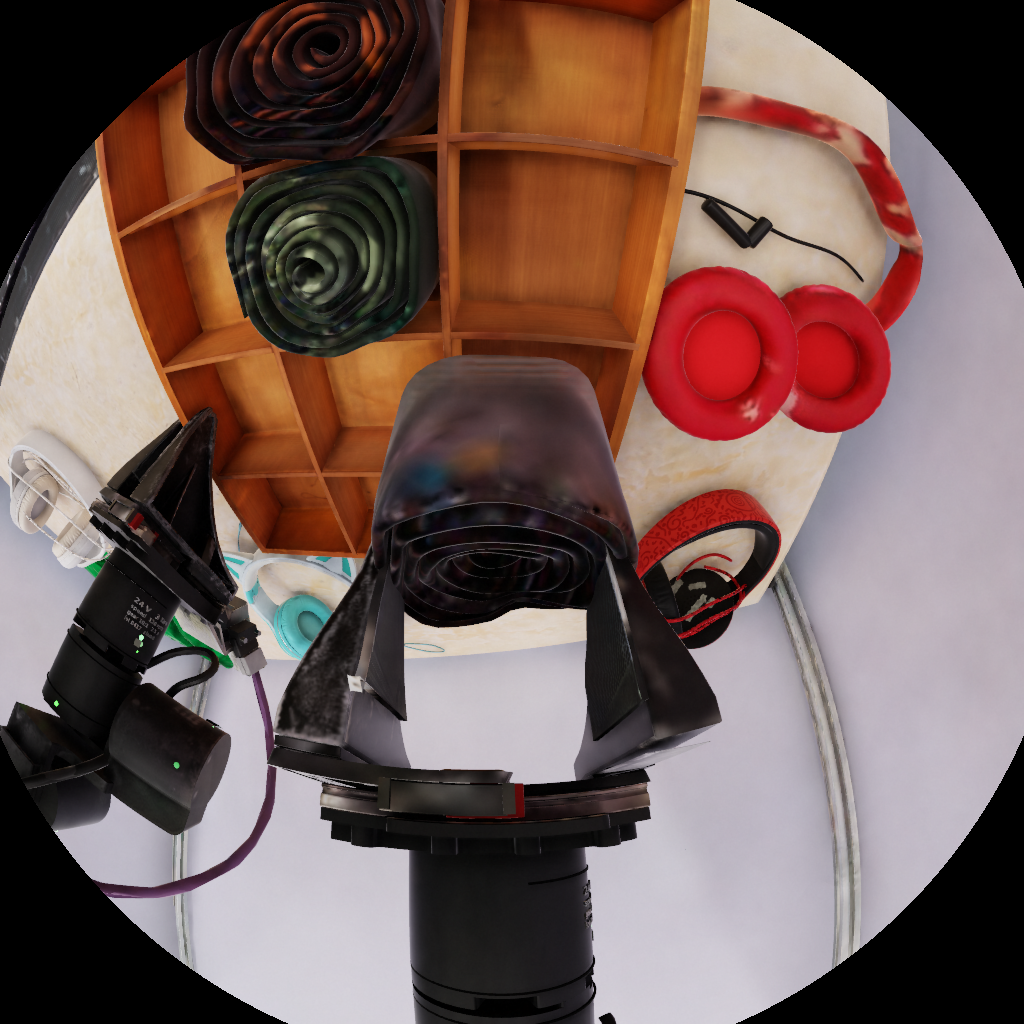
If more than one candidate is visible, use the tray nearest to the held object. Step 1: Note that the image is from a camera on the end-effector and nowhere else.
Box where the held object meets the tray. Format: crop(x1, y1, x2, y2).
crop(280, 190, 780, 690)
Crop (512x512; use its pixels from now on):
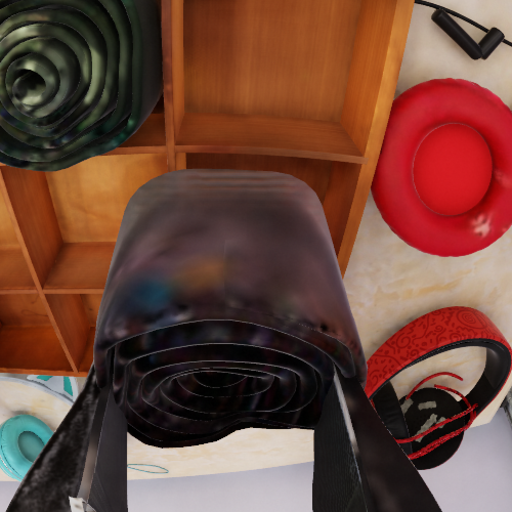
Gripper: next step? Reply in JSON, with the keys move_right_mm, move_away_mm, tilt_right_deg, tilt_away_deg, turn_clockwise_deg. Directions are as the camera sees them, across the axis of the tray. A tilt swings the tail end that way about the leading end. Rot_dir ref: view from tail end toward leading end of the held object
{"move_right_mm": 18.7, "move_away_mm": 9.2, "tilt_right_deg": 0, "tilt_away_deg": -5, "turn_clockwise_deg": 0}
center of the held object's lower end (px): (222, 251)
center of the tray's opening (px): (263, 231)
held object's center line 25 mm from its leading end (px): (223, 296)
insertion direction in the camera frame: [-0.03, -0.76, 0.65]
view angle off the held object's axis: 43.7°
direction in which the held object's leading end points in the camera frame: [-0.03, -0.82, 0.57]
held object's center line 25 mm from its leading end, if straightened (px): (222, 292)
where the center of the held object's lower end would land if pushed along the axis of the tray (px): (222, 218)
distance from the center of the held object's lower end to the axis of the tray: 20.9 mm
